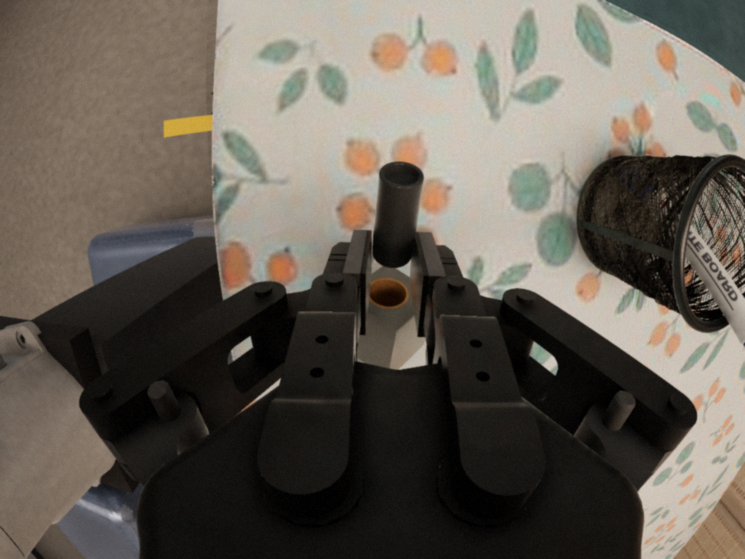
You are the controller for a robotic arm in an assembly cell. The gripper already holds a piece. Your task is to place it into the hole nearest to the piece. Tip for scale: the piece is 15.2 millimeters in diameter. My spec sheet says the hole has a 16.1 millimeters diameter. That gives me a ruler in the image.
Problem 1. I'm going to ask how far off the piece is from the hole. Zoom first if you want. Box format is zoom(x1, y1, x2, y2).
zoom(300, 150, 510, 360)
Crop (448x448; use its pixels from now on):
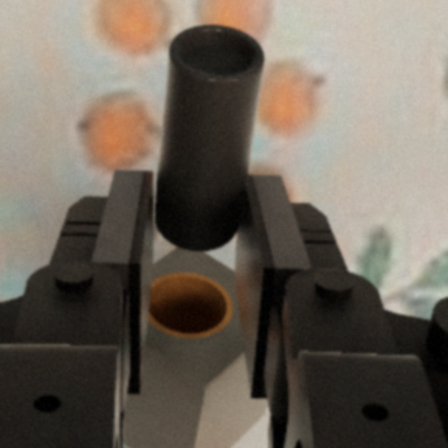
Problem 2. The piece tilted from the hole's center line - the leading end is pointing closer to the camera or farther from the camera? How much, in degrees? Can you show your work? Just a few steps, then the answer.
Leading end at [196, 219]
30 mm back along its center line: [212, 88]
If it were straight, that would be at [216, 70]
The difference has a component of 15.8 px closer to the camera
At about 3.05 px/mm, that's 15.8 / 3.05 = 5.2 mm
Its rear end leans asin(5.2 / 30) = 10° that way, so its leading end points farther from the camera
So: 10 degrees farther
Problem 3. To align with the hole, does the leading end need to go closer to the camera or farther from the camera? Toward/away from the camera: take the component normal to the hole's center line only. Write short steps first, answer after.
Leading end at [196, 219], hole at [187, 304]
Gap along the axis ≈ 23.4 mm
Pushed straight in, it lands at [184, 310]
Its miss has a component of 7.0 px closer to the camera
Scale that way ≈ 3.55 px/mm
Offset = 7.0 / 3.55 = 2.0 mm
So: farther
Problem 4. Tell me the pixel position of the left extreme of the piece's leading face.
[154, 213]
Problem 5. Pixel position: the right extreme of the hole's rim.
[226, 309]
